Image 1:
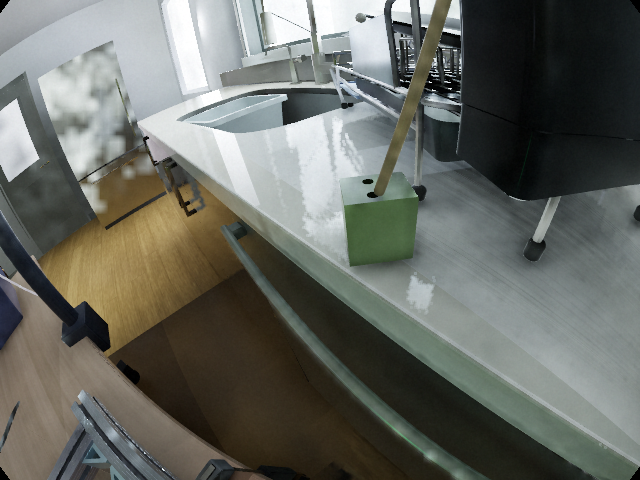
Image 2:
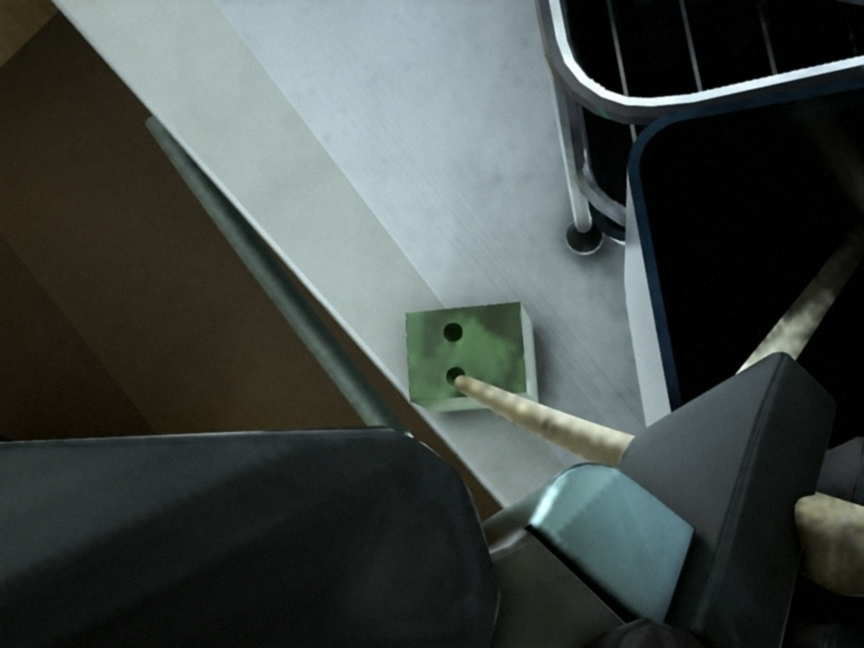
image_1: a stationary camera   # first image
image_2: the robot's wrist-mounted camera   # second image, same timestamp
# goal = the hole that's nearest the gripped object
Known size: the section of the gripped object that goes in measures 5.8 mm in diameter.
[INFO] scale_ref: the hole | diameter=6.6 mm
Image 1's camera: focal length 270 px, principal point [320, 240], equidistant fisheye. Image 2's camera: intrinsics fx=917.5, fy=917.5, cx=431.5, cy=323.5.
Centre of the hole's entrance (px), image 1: [372, 194]
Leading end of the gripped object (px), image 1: [378, 193]
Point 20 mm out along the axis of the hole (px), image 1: [371, 160]
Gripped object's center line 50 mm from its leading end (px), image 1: [410, 105]
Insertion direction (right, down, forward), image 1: [0.14, 0.76, 0.63]
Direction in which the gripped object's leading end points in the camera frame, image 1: [-0.15, 0.64, 0.76]
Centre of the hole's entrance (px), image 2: [455, 376]
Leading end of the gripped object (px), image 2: [462, 383]
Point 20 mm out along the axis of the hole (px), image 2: [444, 369]
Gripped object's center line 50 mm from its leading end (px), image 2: [484, 393]
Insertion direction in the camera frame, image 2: [0.20, 0.17, 0.96]
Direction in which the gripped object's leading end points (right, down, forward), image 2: [-0.09, 0.01, 1.00]
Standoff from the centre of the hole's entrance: 2 mm
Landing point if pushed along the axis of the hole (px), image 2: [463, 384]
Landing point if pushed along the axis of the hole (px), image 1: [378, 196]

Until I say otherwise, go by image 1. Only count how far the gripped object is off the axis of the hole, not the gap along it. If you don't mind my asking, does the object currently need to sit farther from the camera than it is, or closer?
farther

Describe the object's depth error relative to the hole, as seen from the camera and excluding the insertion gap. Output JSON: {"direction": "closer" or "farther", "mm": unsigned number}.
{"direction": "closer", "mm": 2}

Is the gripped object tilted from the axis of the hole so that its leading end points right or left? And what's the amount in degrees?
Left, 18°

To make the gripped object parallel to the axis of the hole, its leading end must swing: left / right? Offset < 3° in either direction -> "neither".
Right

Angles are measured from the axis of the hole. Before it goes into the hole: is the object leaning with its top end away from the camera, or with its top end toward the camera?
toward

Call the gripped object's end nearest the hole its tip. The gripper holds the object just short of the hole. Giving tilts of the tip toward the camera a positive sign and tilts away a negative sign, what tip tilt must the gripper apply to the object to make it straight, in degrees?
+8°
